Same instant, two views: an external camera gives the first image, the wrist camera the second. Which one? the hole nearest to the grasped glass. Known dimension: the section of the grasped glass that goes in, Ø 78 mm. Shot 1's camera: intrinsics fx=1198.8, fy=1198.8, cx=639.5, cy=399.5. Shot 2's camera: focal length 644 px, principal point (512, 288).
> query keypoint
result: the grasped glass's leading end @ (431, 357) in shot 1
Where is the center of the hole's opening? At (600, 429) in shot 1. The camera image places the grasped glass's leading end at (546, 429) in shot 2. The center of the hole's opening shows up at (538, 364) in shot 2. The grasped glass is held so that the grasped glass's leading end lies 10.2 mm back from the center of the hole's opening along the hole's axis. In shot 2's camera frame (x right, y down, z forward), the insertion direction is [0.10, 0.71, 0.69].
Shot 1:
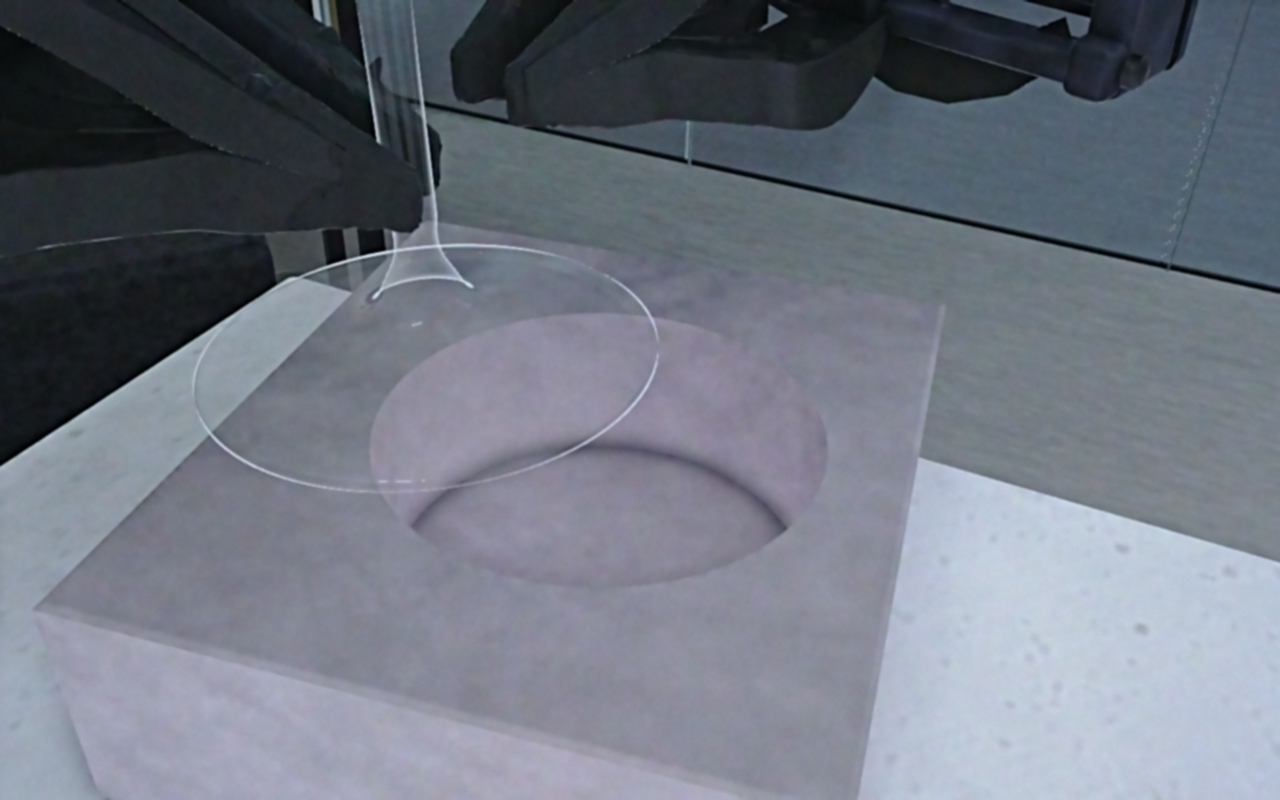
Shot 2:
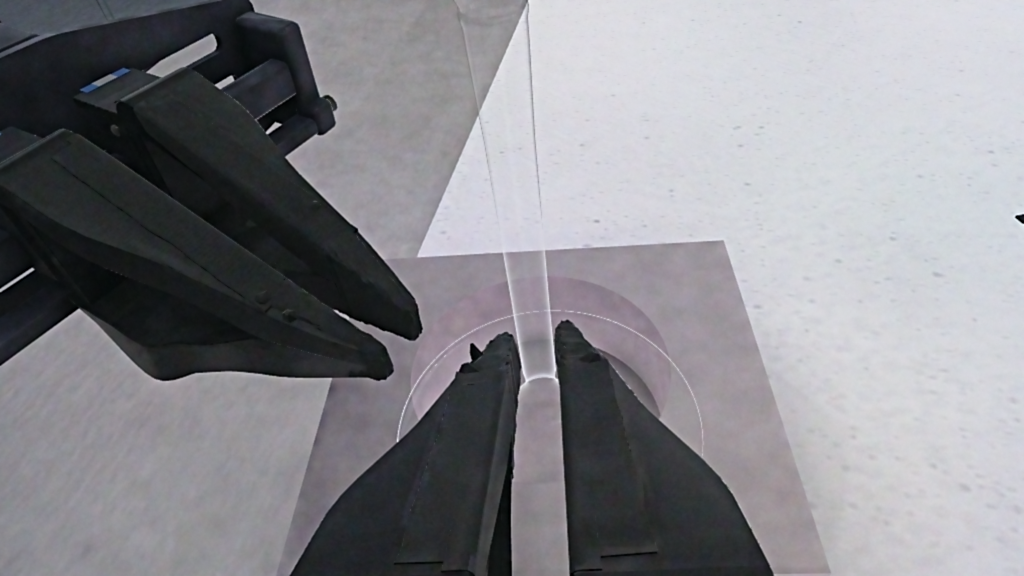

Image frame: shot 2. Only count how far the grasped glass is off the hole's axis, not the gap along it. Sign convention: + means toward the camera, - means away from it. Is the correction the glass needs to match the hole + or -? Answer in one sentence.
The correction is -.
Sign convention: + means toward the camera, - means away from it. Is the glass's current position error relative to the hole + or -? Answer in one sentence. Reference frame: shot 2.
The error is +.
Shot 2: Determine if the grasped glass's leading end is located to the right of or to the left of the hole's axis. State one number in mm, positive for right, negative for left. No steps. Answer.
0
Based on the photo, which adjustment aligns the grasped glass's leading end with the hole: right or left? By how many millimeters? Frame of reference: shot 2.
0 mm
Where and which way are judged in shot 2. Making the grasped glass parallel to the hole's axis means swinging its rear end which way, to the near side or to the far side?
Far side
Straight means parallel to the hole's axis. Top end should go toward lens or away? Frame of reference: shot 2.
away
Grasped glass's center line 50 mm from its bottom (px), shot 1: (391, 73)
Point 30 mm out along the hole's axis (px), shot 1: (601, 277)
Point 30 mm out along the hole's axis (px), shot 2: (530, 295)
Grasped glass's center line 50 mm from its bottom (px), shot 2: (533, 301)
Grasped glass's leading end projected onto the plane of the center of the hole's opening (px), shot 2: (549, 450)
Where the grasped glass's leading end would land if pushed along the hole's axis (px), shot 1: (436, 406)
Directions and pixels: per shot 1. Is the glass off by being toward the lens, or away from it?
Away from the lens, 9 mm.
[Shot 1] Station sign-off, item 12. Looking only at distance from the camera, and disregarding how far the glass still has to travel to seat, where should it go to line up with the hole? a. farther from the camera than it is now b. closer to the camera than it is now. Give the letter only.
b
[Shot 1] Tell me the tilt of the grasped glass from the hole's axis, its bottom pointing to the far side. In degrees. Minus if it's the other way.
-0.9
